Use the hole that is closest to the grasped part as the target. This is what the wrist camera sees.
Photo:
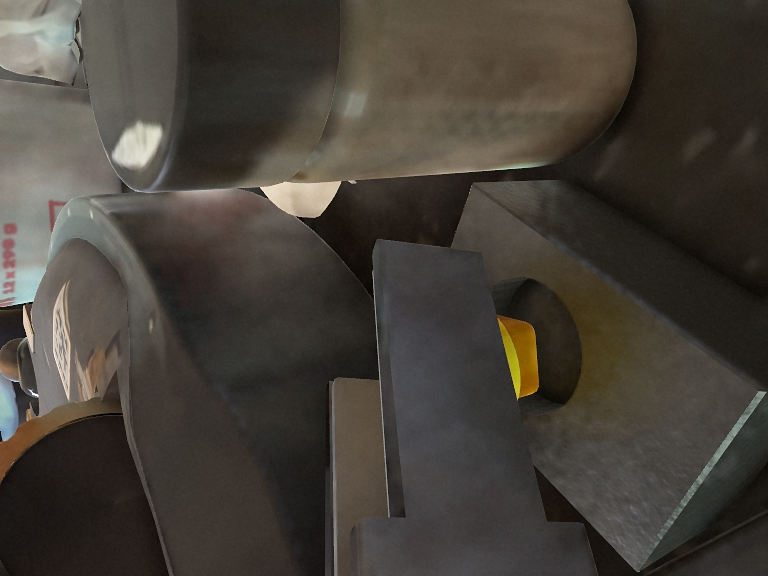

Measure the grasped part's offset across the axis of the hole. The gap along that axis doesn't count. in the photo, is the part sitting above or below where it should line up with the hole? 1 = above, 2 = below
2
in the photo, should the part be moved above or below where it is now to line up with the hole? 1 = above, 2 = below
1
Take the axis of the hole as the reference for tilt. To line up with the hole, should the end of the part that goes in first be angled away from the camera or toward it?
away
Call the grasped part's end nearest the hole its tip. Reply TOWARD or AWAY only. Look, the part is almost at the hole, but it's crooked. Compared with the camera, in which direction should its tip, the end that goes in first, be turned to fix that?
AWAY
